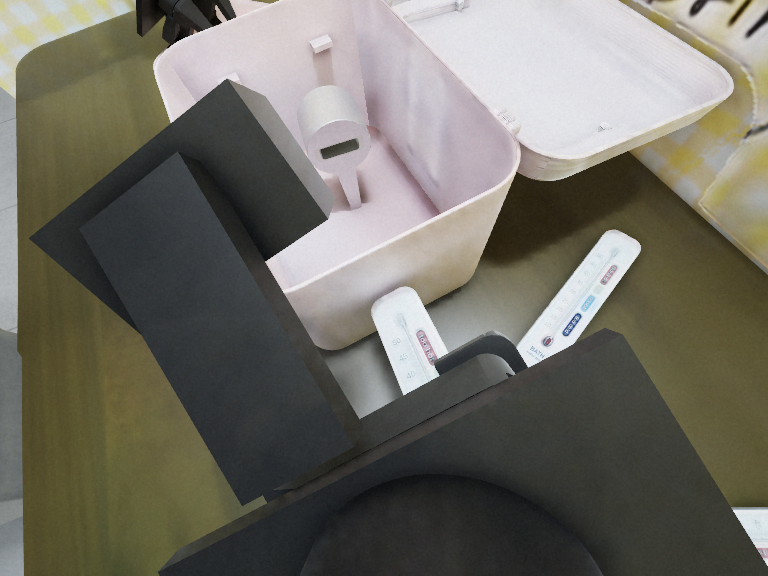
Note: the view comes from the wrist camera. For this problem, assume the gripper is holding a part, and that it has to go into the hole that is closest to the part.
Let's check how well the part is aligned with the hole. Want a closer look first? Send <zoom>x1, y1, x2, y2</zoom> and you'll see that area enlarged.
<zoom>170, 80, 570, 480</zoom>
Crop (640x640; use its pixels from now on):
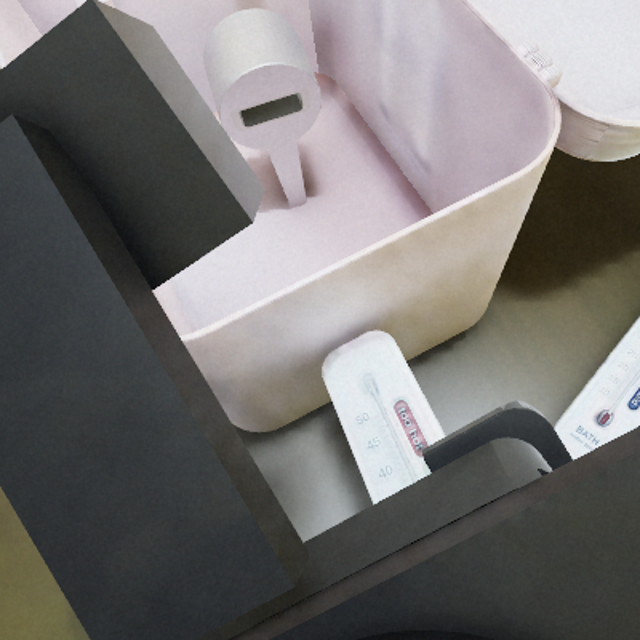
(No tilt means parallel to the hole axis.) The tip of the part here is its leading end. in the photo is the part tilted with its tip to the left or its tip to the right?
left
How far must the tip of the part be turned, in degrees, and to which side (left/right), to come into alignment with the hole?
5 degrees, right
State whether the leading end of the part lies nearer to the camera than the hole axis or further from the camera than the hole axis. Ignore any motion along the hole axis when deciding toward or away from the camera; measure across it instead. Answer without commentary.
Further
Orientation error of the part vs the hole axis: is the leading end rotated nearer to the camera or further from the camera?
Further
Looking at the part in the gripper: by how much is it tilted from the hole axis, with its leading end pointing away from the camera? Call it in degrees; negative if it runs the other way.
13
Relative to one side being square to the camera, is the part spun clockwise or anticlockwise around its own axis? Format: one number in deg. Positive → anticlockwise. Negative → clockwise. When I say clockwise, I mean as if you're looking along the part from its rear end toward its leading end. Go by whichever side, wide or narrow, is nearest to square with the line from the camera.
6
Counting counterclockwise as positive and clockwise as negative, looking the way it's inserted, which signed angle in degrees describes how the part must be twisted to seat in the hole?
-11°
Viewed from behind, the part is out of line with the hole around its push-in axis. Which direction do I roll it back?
Clockwise
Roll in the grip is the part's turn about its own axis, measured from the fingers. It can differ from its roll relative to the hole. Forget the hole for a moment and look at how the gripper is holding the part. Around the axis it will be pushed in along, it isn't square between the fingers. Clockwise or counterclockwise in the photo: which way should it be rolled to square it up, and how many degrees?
counterclockwise, 5 degrees
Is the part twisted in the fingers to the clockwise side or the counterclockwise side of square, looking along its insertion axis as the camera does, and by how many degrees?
the clockwise side, 5 degrees
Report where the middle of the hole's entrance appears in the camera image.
x=271, y=110
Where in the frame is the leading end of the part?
x=353, y=346
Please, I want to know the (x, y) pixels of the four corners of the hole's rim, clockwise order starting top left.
x=237, y=111, x=300, y=91, x=304, y=109, x=244, y=128
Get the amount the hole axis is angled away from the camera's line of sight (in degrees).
43
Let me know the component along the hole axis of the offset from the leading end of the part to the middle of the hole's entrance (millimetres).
126.2
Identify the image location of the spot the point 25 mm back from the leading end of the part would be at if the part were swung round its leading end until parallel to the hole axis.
x=374, y=407
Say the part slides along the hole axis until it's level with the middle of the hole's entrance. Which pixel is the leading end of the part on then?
x=272, y=113
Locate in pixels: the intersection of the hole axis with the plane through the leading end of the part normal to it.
x=353, y=344
